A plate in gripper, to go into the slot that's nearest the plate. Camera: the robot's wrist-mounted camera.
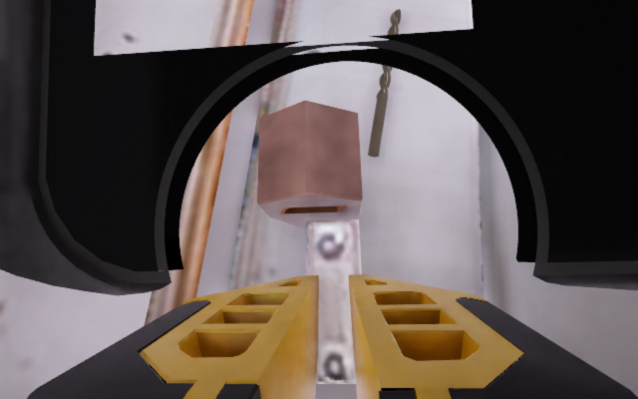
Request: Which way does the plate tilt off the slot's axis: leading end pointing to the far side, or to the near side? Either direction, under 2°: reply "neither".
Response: Near side
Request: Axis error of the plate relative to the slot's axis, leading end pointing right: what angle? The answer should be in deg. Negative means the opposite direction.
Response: -1
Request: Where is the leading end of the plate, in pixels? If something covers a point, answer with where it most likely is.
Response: (330, 219)
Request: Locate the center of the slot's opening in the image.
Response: (312, 210)
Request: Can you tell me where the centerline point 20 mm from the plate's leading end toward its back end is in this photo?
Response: (333, 288)
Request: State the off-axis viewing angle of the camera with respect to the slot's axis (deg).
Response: 76
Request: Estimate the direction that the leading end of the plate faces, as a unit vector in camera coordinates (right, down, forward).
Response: [-0.03, -0.99, 0.16]
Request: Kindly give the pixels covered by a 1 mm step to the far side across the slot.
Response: 0.8
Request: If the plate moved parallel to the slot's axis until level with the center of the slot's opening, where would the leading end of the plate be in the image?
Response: (330, 209)
